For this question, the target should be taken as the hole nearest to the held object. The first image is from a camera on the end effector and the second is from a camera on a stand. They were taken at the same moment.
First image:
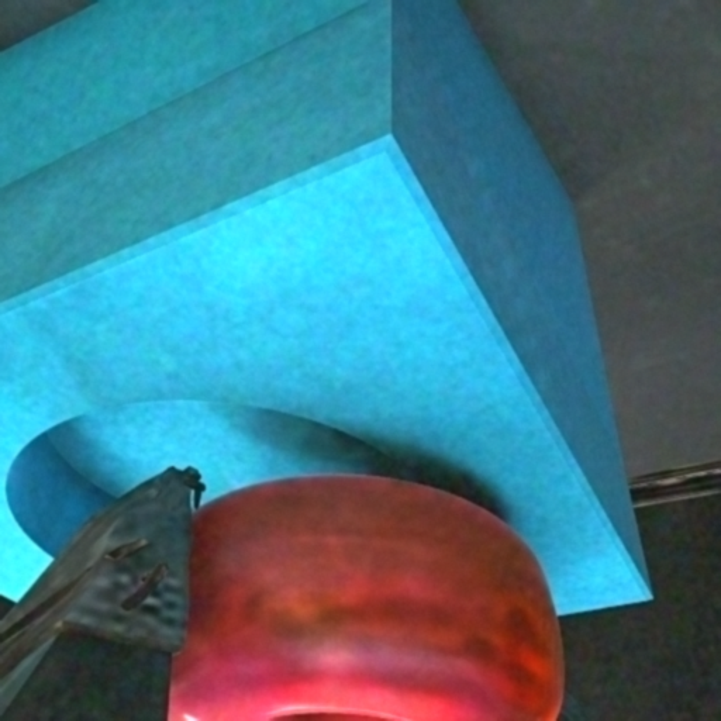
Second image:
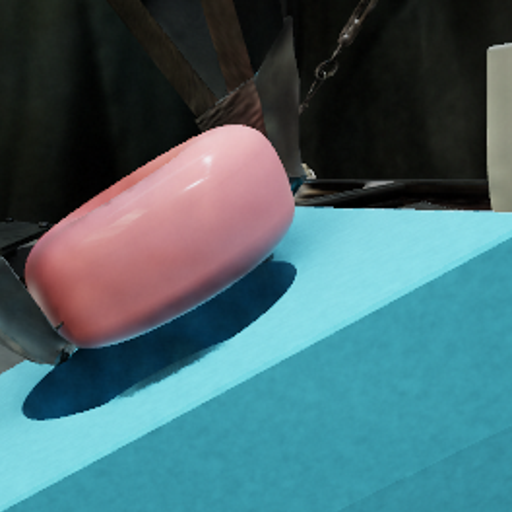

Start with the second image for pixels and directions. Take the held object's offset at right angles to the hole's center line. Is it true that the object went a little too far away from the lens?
Yes
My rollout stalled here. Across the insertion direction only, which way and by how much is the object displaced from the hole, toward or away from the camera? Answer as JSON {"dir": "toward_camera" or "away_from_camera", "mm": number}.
{"dir": "away_from_camera", "mm": 15.9}
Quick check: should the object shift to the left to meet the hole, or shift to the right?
It should shift to the left.
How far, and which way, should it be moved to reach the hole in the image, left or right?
10.4 mm left
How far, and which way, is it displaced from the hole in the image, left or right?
10.4 mm right
